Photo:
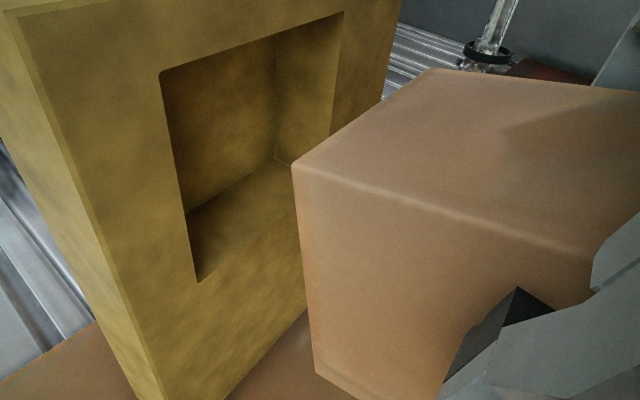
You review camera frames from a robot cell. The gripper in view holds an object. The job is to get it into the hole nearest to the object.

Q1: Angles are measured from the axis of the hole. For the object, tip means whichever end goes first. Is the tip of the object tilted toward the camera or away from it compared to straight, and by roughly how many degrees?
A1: Away from the camera, 7°

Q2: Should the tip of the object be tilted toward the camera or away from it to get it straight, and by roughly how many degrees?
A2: Toward the camera, 7°

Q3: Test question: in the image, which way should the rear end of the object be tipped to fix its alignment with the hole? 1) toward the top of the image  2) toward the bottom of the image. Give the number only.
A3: 2

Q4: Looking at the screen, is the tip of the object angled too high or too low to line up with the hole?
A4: Too low

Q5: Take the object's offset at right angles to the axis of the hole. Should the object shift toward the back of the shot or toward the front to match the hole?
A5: Toward the front

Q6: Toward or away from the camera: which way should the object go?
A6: Toward the camera

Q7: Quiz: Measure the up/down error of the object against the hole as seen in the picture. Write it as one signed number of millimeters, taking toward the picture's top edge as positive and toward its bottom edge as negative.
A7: -3 mm

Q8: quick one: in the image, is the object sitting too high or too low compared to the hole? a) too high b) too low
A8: b
